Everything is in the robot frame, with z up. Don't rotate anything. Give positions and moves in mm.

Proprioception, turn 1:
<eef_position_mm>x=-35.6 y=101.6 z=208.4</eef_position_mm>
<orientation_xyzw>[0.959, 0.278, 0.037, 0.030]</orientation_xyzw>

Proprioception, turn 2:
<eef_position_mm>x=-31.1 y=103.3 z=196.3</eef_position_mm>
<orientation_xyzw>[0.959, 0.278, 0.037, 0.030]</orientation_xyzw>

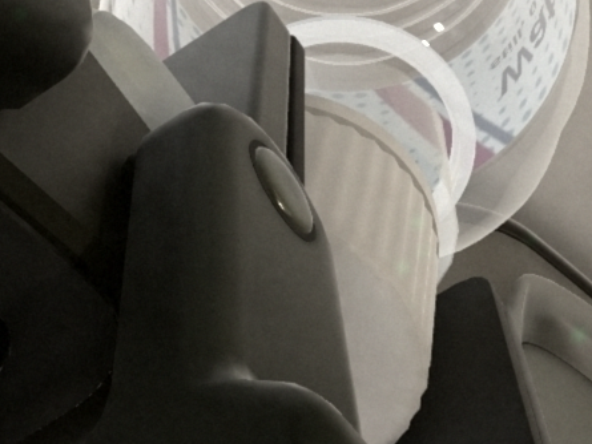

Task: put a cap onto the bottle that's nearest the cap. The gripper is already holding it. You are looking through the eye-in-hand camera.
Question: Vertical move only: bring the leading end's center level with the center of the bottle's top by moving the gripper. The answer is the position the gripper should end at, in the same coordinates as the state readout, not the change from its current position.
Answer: x=-31.1 y=103.3 z=192.4

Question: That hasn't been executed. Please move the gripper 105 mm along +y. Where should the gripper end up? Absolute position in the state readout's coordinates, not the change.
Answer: x=-31.1 y=208.3 z=196.3
